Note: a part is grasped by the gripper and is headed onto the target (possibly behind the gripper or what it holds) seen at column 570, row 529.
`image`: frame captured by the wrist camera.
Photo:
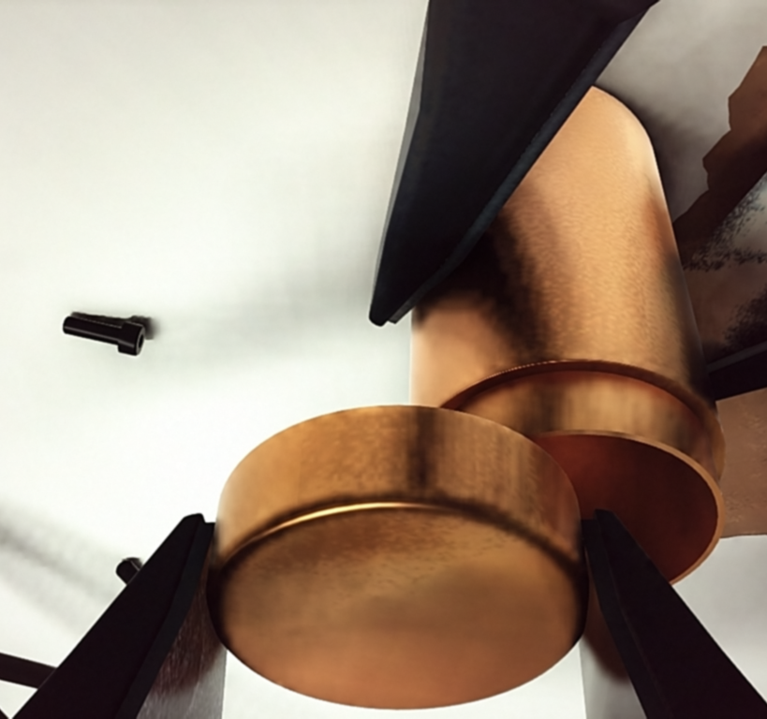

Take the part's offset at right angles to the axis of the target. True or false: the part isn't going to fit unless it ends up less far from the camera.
False
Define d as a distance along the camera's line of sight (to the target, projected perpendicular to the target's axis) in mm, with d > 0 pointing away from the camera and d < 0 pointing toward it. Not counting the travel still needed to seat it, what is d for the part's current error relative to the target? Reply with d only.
-9.5
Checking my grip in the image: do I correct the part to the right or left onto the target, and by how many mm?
Right, 16.6 mm
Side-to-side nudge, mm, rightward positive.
16.6 mm
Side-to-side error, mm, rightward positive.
-16.6 mm
